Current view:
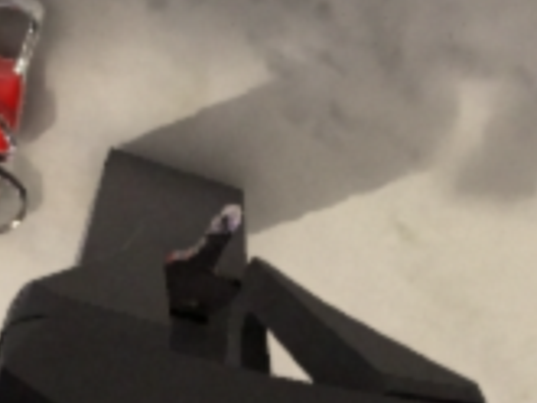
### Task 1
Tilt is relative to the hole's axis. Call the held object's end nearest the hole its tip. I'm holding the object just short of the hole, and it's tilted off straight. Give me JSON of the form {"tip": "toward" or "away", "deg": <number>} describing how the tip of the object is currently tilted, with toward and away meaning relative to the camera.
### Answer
{"tip": "away", "deg": 21}
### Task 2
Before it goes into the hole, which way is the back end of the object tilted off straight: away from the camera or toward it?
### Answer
The back end is tilted 21° toward the camera.
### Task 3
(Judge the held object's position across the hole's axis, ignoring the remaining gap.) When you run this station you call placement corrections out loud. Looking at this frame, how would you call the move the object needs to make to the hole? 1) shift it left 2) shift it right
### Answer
1
